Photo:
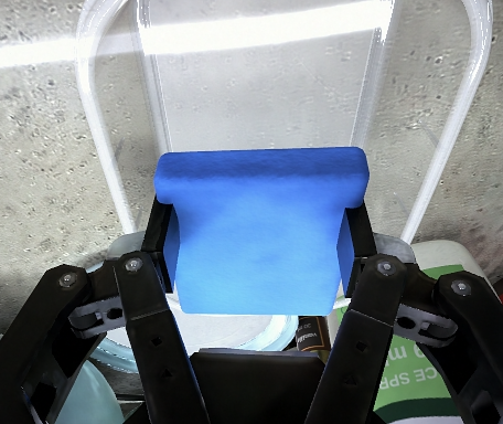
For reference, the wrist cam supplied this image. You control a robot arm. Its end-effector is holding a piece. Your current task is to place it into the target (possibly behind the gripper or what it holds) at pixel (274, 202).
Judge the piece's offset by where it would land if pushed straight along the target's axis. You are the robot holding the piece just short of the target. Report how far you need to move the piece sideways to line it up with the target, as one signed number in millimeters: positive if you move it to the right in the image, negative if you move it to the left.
+8.3 mm
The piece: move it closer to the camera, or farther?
Closer
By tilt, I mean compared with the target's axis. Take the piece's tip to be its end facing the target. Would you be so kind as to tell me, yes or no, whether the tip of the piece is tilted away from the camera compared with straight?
Yes
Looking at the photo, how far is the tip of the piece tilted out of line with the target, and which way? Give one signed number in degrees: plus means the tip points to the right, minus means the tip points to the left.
6°
